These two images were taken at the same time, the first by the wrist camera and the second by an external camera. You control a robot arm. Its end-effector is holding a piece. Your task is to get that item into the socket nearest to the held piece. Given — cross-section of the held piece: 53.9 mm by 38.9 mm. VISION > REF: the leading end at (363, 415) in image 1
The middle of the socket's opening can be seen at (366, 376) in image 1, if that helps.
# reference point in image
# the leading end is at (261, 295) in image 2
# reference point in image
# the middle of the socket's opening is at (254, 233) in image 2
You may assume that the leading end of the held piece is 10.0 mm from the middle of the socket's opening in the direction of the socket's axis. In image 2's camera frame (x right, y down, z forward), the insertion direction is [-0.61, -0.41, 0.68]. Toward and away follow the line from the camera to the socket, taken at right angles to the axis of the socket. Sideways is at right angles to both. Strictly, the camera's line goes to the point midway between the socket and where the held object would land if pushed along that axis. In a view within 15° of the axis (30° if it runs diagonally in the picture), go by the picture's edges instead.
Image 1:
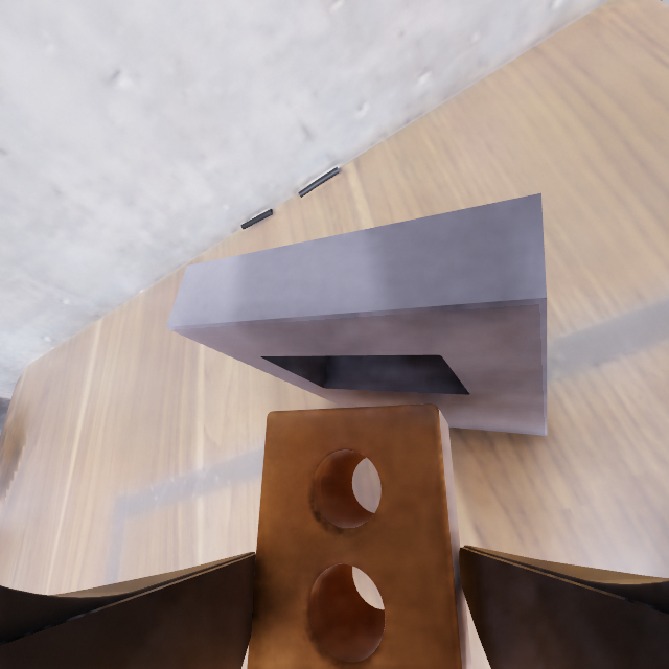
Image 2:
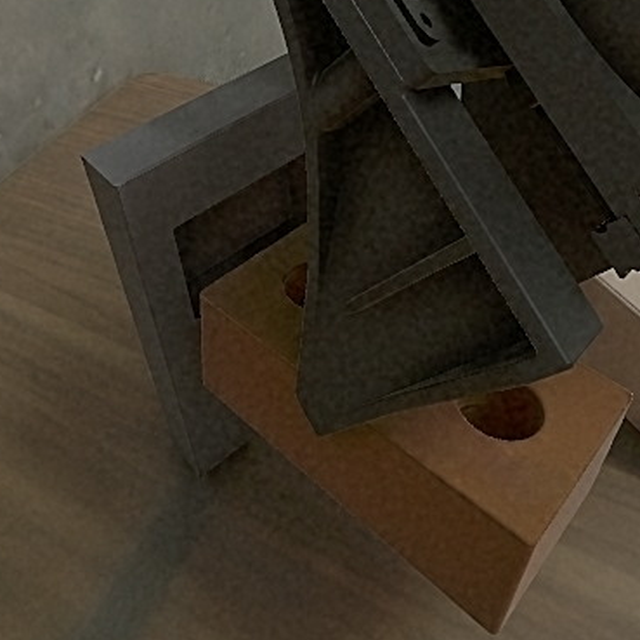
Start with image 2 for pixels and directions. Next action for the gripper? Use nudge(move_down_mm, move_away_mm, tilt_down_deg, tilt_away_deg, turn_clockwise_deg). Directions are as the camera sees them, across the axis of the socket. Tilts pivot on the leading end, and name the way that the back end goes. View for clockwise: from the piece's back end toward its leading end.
nudge(-13.6, -10.5, 5, -6, -8)
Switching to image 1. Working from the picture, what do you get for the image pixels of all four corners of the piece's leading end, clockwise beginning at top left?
(266, 410), (437, 402), (448, 420), (314, 424)
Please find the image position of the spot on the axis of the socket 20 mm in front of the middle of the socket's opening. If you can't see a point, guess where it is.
(358, 442)
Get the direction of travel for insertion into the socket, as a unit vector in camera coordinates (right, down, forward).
[0.15, -0.93, 0.34]
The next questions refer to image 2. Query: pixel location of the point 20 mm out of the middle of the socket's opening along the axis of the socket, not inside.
(294, 265)
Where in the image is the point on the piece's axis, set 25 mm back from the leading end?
(321, 337)
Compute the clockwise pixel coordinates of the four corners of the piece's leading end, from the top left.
(197, 291), (320, 211), (312, 298), (200, 383)
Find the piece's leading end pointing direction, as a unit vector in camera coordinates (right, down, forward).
[-0.71, -0.39, 0.59]
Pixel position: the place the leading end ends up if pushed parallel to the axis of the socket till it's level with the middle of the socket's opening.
(243, 278)
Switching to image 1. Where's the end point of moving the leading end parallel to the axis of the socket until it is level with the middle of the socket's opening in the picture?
(366, 387)
